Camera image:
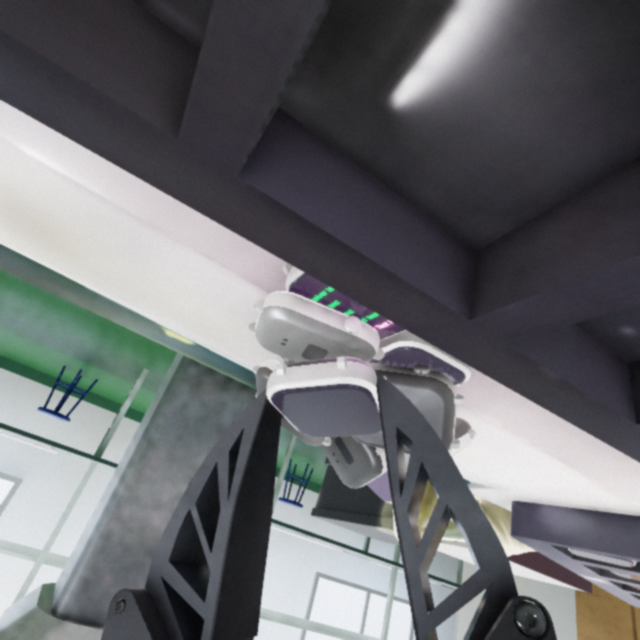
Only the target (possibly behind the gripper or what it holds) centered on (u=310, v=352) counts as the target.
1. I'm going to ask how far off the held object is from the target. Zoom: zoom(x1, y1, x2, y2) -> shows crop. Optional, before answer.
zoom(230, 190, 510, 470)
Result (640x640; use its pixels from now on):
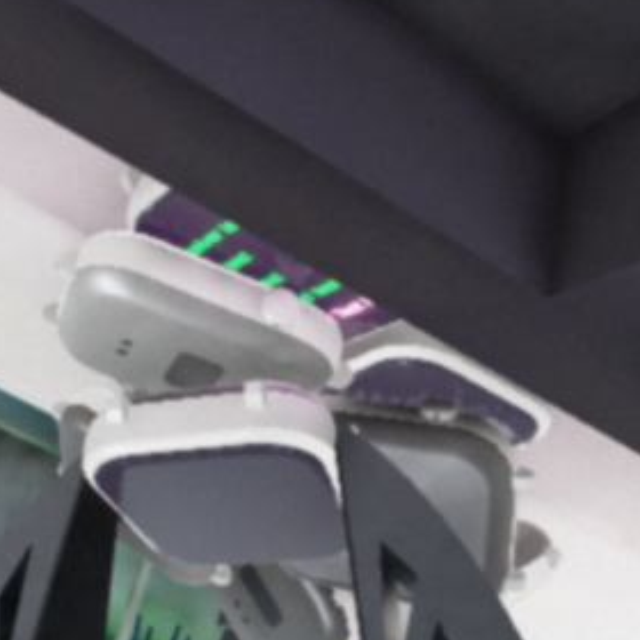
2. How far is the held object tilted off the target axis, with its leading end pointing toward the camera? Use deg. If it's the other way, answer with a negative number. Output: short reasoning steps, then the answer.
If it were straight, the held object would be seen about 69° from end-on
It's seen about 63° from end-on
Its tail end leans 69 - 63 = 6° toward the camera, so its leading end points away from the camera
=> -6
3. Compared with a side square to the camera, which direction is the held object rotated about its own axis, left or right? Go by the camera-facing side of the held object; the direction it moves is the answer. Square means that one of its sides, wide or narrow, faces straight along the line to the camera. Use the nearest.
Left
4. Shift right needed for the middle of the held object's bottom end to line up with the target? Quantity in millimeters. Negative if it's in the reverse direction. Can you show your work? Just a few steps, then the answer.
Leading end at (233, 445), target at (183, 372)
Gap along the axis ≈ 9.3 mm
Pushed straight on, it lands at (248, 393)
Its miss has a component of 68.8 px right
Scale that way ≈ 6.13 px/mm
Offset = 68.8 / 6.13 = 11.2 mm
=> -11.2
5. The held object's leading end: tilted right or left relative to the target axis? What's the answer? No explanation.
Left
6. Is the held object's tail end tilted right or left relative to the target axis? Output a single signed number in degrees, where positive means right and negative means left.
+12
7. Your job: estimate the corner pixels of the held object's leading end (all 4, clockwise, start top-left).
(86, 392), (309, 366), (358, 490), (176, 504)
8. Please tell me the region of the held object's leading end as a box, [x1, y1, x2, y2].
[86, 366, 358, 504]
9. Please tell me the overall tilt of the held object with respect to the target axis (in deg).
14°
